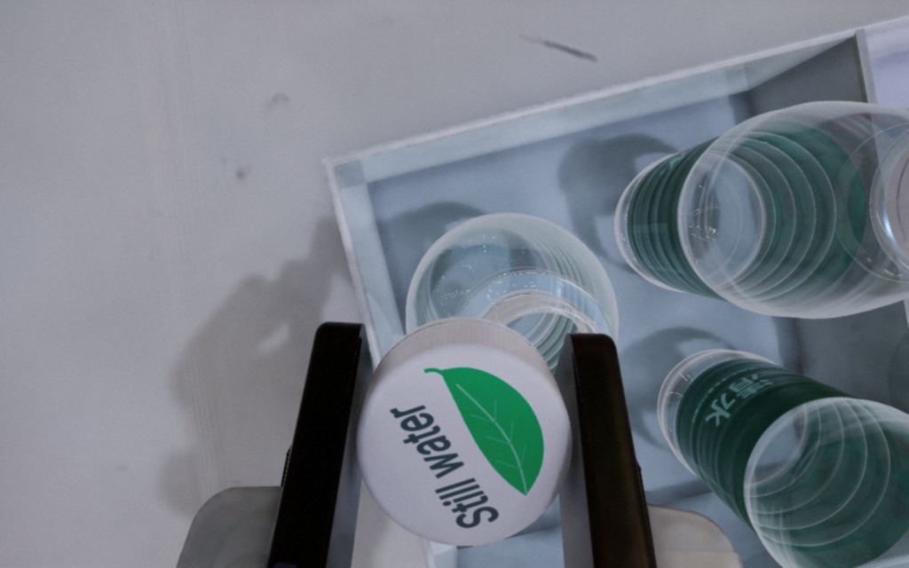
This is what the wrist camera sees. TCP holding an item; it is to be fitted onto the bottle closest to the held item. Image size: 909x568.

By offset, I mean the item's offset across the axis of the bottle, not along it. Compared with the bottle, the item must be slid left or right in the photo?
Right
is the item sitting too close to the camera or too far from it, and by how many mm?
too far from the camera, 1.0 mm
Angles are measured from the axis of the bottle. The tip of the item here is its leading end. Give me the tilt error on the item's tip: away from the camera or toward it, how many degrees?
Toward the camera, 5°
